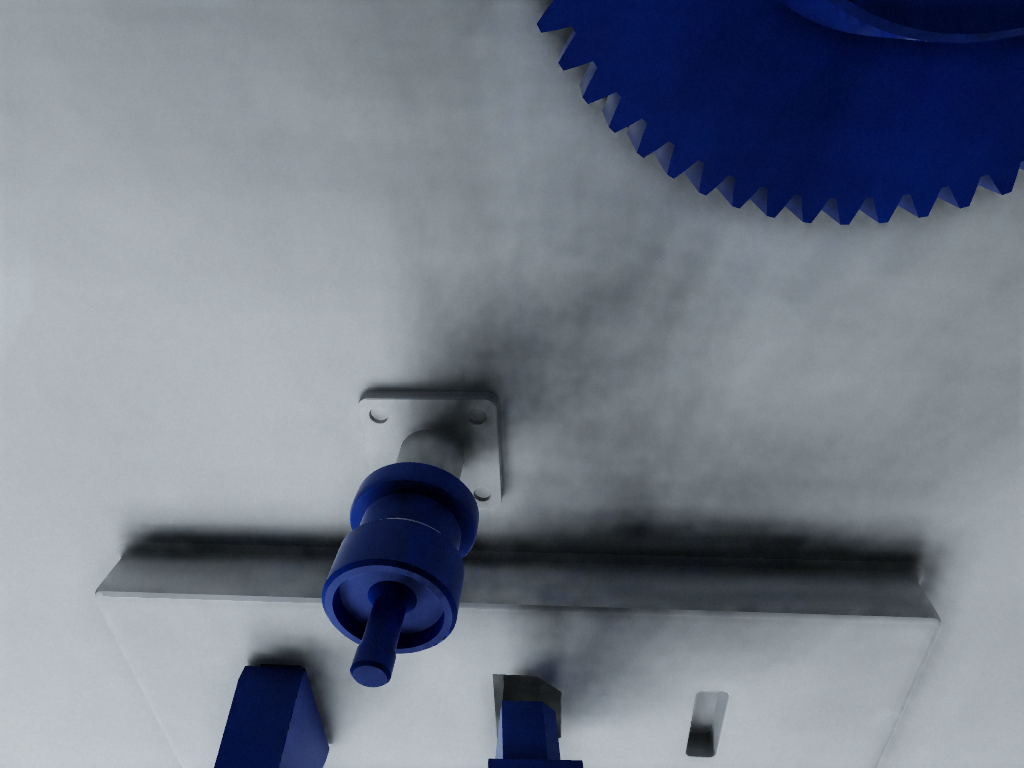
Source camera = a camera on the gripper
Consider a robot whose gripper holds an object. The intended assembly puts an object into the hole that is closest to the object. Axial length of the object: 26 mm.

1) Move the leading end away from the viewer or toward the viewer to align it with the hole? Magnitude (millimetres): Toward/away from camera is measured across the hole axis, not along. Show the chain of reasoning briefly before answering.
Leading end at (524, 739), hole at (525, 713)
Gap along the axis ≈ 3.7 mm
Pushed straight in, it lands at (525, 716)
Its miss has a component of 2.5 px away from the viewer
Scale that way ≈ 3.9 px/mm
Offset = 2.5 / 3.9 = 0.6 mm
So: Toward, 0.6 mm
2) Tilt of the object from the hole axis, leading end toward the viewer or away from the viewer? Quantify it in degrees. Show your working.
If it were straight, the object would be seen about 59° from end-on
It's seen about 55° from end-on
Its back end leans 59 - 55 = 4° toward the viewer, so its leading end points away from the viewer
So: Away, 4°
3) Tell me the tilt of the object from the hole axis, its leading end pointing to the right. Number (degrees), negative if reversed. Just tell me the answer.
-6
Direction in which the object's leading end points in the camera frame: [-0.03, -0.43, 0.90]
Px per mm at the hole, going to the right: 6.5
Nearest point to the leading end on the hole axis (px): (524, 736)
